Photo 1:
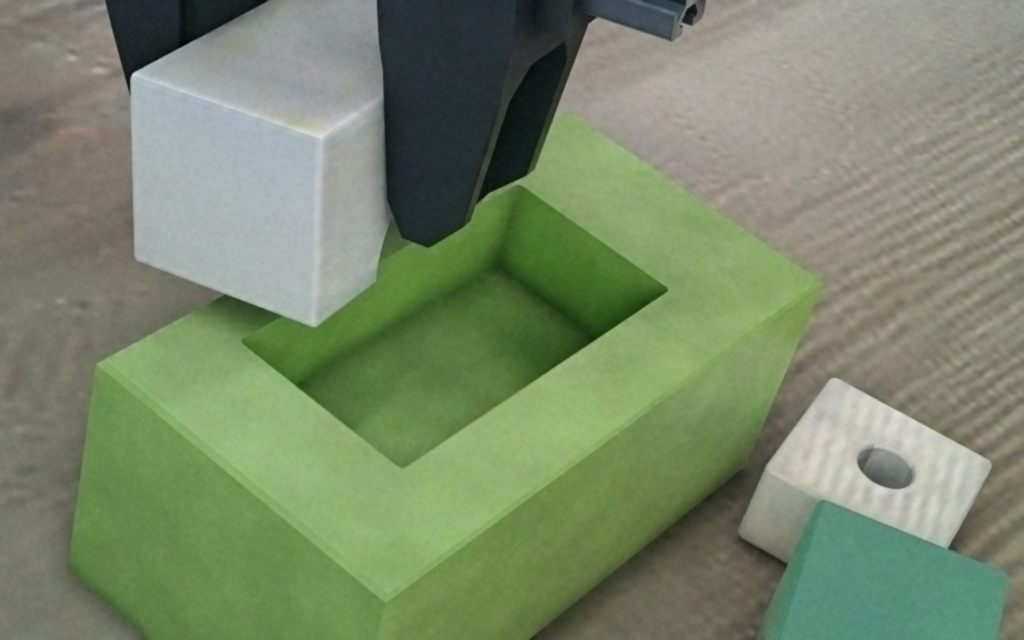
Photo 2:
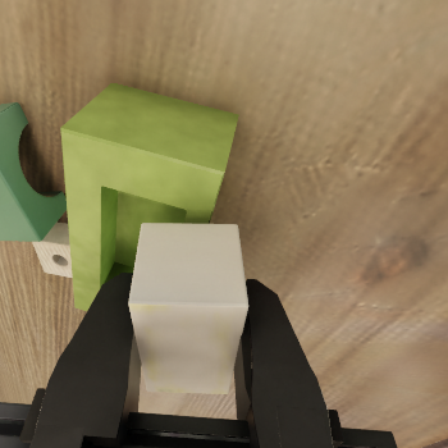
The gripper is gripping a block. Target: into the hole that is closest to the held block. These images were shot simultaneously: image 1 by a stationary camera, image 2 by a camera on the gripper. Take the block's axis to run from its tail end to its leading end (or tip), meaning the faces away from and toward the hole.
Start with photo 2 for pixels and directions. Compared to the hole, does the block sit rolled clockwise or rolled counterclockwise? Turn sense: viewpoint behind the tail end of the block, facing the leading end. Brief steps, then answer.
Across its leading end, its midline runs from [148, 278] to [229, 279]
Matched to the hole, that would run from [148, 274] to [228, 283]
So it's rolled about 9° counterclockwise
Answer: Counterclockwise
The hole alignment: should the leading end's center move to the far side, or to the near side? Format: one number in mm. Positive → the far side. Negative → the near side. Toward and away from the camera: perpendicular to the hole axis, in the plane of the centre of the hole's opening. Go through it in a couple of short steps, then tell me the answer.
Photo 2: leading end at [188, 279], hole at [136, 256]
Photo 1: leading end at [345, 209], hole at [465, 314]
Let g be the gap along the axis, d the offset away from photo 2's camera, and s the offset to the right in photo 2
s ≈ 21.9 mm
In photo 2 it looks -0.1 mm out along the axis: 0.79 g + 0.61 d - 0.06 s = -0.1
In photo 1 it looks -21.1 mm across the axis (right is positive): 0.59 d - 0.81 s = -21.1
Solving: g = 5.9 mm, d = -5.7 mm
Answer: 5.7
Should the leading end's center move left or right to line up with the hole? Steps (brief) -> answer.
Leading end at [188, 279], hole at [136, 256]
Gap along the axis ≈ 6.1 mm
Pushed straight in, it lands at [192, 266]
Its miss has a component of 55.7 px right
Scale that way ≈ 2.55 px/mm
Offset = 55.7 / 2.55 = 21.8 mm
Answer: Left
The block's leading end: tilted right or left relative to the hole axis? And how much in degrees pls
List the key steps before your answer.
Leading end at [188, 279]
20 mm back along its center line: [188, 331]
If it were straight, that would be at [175, 327]
The difference has a component of 13.3 px right
At about 3.06 px/mm, that's 13.3 / 3.06 = 4.3 mm
Its tail end leans asin(4.3 / 20) = 12° that way, so its leading end points left
Answer: Left, 12°
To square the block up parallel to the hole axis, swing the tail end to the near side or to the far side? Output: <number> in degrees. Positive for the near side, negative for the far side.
1
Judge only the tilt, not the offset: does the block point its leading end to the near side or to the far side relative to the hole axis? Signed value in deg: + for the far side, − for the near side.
-1
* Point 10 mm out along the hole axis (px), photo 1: [480, 262]
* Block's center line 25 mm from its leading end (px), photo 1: [352, 53]
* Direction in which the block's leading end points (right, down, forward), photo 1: [-0.08, 0.85, 0.52]
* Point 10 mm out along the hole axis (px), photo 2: [127, 275]
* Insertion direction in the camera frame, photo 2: [0.24, -0.59, 0.77]
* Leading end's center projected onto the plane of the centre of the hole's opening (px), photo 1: [338, 241]
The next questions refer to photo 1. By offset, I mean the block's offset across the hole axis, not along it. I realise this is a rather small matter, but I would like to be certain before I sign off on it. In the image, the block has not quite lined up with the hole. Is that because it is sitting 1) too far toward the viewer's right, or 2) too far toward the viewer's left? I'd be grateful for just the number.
2
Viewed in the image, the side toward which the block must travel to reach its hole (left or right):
Right
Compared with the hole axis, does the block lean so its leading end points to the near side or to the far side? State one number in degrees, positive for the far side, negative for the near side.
-8
